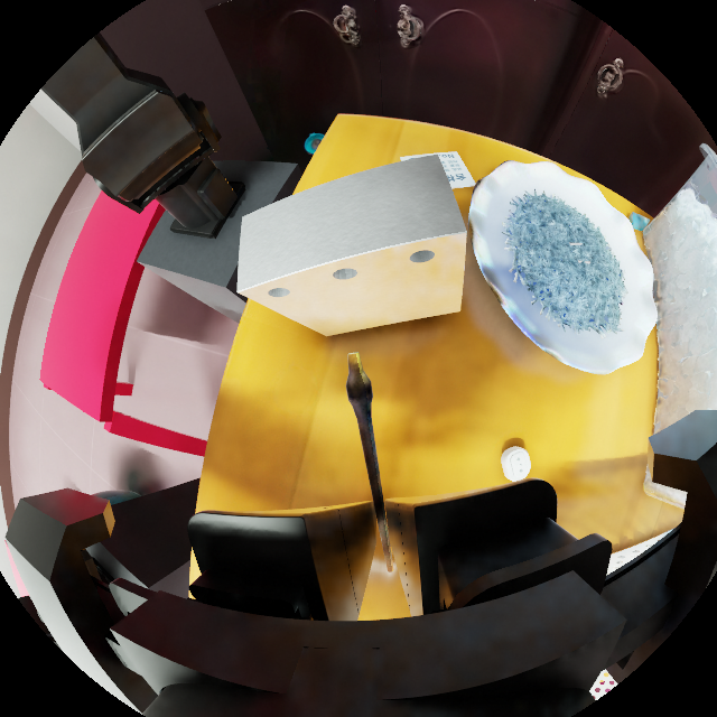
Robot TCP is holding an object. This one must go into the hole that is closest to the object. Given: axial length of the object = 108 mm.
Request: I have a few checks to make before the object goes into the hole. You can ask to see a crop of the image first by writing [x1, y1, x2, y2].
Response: [230, 210, 500, 480]
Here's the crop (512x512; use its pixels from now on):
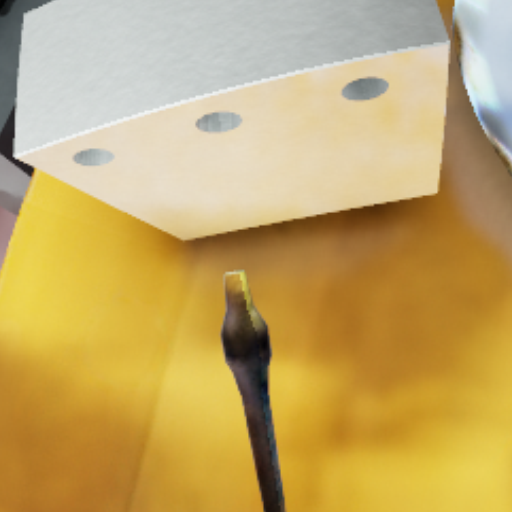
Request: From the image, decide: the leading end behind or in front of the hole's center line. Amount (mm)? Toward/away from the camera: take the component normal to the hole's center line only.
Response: in front, 2 mm
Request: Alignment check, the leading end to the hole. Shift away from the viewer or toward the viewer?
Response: away
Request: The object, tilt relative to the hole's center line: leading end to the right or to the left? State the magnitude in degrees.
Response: left, 3°
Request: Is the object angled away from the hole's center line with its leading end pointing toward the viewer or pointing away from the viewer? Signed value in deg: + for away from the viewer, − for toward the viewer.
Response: -17
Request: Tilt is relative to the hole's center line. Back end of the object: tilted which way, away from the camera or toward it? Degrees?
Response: Away from the camera, 17°
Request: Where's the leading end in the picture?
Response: [234, 272]
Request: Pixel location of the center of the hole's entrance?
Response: [219, 122]
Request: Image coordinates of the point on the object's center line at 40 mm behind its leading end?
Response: [267, 470]
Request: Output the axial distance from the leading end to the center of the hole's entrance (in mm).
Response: 31 mm
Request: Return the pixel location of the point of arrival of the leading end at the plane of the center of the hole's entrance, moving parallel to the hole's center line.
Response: [217, 117]
